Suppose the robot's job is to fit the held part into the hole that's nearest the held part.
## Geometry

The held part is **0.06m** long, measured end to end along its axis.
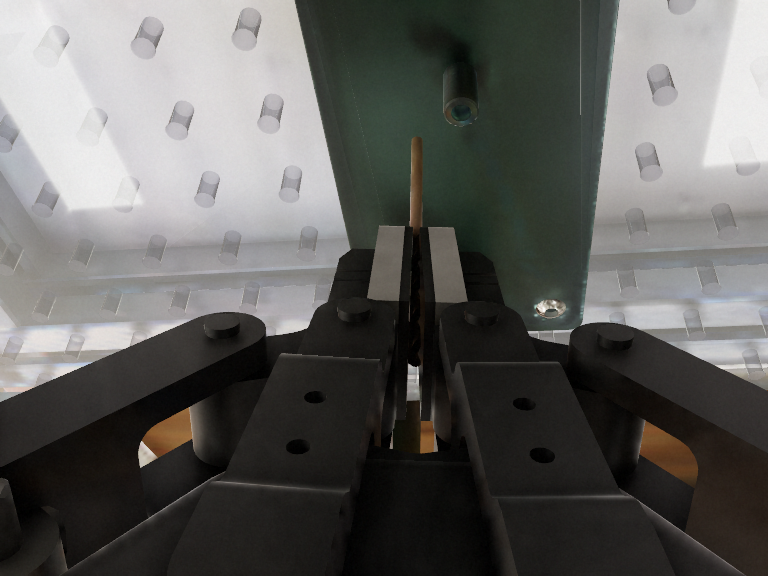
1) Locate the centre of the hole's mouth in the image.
(461,113)
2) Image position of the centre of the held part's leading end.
(417,140)
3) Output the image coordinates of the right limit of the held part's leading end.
(422,140)
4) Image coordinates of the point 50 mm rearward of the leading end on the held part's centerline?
(414,320)
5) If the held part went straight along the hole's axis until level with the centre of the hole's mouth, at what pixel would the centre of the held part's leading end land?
(417,118)
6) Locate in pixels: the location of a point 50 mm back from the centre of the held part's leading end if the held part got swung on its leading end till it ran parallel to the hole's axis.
(412,318)
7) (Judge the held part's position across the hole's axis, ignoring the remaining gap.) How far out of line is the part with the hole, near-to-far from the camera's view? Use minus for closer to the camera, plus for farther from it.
+1.3 mm
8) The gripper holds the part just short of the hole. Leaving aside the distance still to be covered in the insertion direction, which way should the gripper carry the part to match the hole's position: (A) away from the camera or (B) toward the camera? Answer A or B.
B
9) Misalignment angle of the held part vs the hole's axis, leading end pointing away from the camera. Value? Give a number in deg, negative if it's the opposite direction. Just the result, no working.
-1
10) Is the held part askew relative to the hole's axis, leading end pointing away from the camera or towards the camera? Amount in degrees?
towards, 1 deg
